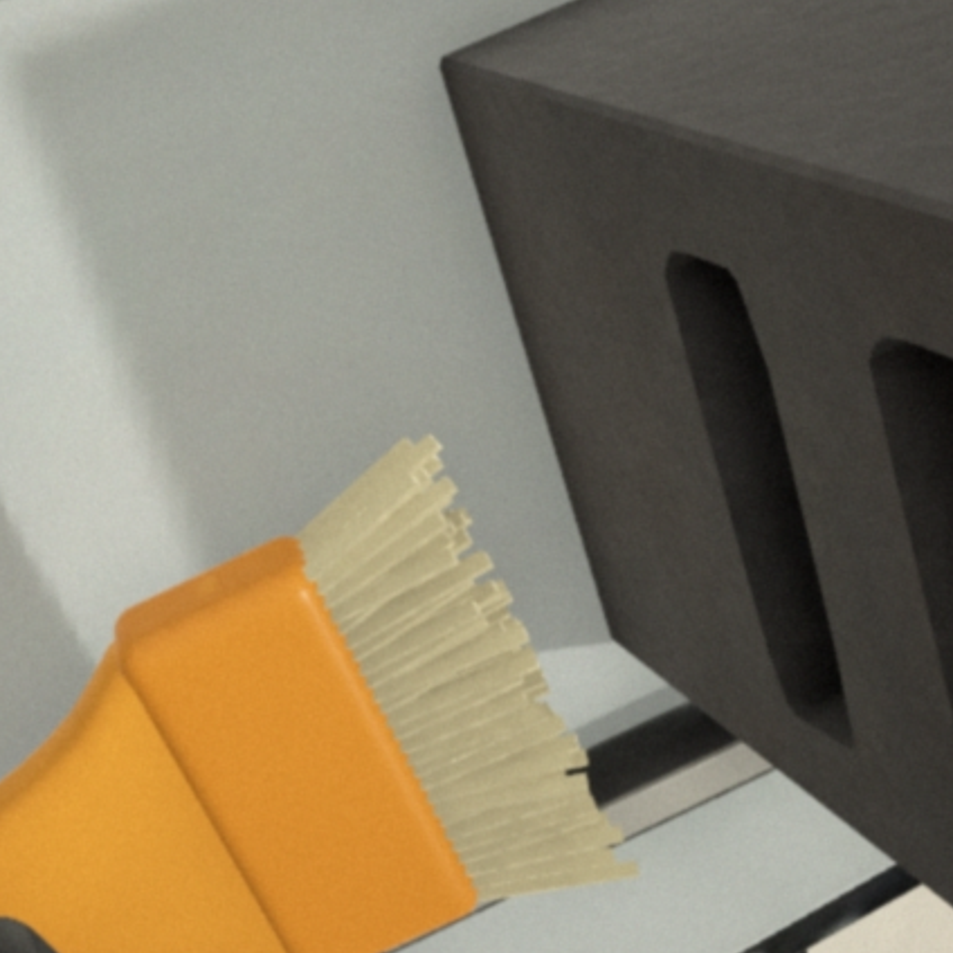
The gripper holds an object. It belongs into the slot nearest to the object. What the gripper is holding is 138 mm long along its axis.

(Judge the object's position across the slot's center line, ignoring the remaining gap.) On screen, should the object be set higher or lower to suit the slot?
higher

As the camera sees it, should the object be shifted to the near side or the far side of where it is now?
the far side

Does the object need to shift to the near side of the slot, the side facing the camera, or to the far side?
far

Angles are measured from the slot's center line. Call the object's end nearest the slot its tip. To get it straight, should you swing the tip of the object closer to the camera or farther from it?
farther

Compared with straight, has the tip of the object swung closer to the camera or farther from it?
closer

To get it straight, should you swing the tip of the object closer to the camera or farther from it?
farther
